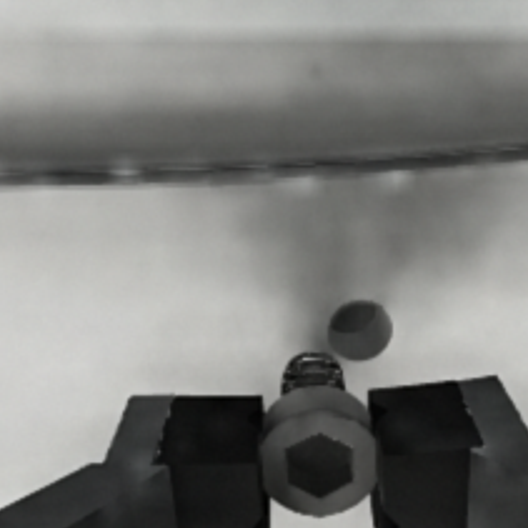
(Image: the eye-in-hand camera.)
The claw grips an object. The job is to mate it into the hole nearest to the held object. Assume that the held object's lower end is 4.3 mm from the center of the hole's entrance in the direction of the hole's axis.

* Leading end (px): (312, 378)
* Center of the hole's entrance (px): (360, 330)
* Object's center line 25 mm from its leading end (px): (318, 453)
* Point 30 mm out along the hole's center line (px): (400, 408)
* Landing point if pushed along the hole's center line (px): (309, 367)
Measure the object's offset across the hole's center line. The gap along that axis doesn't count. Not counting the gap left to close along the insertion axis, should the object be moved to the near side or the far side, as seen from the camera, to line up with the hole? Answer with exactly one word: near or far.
near
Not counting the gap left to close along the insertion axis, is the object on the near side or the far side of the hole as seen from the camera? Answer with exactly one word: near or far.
far
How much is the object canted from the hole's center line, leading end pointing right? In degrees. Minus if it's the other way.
+3
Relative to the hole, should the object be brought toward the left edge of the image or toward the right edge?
It should be brought toward the right edge.
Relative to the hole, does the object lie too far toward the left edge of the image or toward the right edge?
It lies too far toward the left edge.
